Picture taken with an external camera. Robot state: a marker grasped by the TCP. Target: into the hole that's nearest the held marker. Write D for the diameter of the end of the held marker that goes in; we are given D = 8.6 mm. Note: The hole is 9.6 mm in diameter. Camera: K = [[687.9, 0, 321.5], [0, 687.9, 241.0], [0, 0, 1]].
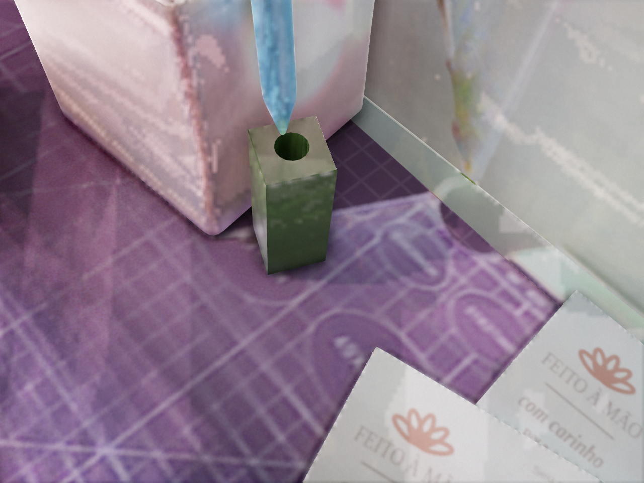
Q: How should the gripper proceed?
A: Swing the marker's upper end 3.7° right, pivoting on its lower end. Move the marker 2.5 mm right and 0.7 mm towards the camera. Then push it straight in.
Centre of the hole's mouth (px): (291, 146)
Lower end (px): (282, 132)
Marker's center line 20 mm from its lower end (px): (278, 79)
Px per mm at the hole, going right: 3.7
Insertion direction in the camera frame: [-0.06, 0.50, 0.87]
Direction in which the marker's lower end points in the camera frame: [0.01, 0.51, 0.86]
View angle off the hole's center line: 37.6°
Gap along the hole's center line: 5.1 mm
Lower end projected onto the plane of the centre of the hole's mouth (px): (282, 144)
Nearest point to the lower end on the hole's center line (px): (292, 134)
